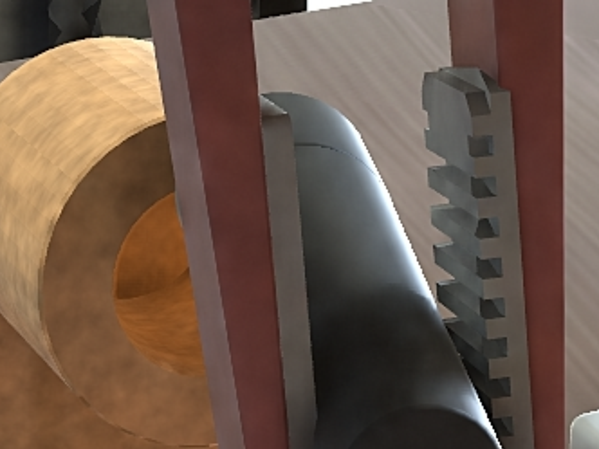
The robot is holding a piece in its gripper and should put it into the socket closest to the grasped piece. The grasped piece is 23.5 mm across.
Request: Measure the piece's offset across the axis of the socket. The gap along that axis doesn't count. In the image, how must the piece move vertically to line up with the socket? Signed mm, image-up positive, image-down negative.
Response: -13.6 mm
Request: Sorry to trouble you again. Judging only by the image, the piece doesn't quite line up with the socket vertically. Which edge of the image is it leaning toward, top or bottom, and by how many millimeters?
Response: Top, 13.6 mm
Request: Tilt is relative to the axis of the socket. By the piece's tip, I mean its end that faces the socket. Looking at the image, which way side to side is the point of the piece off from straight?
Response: Right
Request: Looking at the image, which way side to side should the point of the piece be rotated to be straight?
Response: Left
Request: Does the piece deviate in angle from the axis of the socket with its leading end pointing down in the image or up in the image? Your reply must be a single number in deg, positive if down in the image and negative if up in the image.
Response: -7.4
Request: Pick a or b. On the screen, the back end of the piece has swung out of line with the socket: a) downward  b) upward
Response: a
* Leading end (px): [272, 184]
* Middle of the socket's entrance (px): [209, 280]
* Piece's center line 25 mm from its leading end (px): [310, 262]
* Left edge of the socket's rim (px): [112, 287]
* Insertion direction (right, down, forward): [-0.28, -0.31, 0.91]
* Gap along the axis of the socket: 9.1 mm
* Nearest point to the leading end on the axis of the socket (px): [231, 299]
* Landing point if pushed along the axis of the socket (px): [249, 168]
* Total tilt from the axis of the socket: 10.7°
